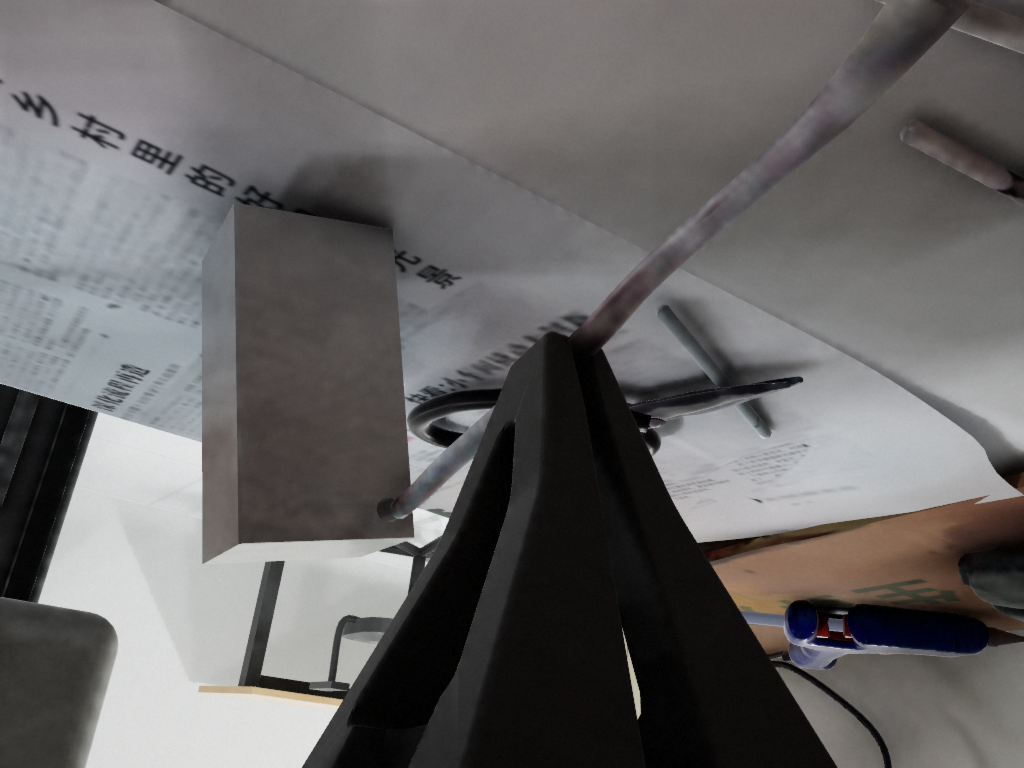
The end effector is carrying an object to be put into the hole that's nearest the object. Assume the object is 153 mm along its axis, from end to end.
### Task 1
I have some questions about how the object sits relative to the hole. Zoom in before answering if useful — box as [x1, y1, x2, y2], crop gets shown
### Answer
[360, 460, 460, 560]
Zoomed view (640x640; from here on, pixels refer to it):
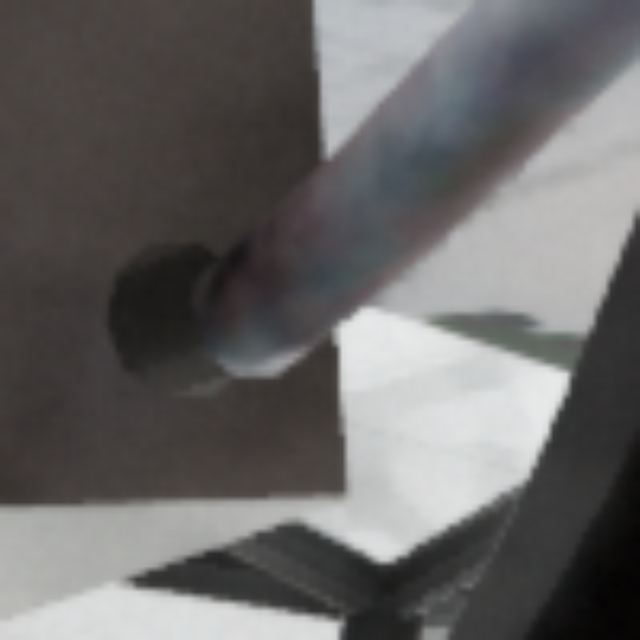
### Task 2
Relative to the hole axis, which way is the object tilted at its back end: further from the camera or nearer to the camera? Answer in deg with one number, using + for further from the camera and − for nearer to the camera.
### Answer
-0.2
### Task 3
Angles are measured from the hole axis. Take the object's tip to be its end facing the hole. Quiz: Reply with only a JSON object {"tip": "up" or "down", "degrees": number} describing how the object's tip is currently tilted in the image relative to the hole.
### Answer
{"tip": "down", "degrees": 9.2}
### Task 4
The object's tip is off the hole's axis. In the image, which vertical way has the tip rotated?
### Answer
Down
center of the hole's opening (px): (182, 319)
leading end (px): (249, 317)
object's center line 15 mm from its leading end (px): (397, 176)
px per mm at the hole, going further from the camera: 24.7
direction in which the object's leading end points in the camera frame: [-0.44, 0.43, 0.79]
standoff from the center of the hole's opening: 6 mm
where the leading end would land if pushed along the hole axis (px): (183, 345)
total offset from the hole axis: 1 mm
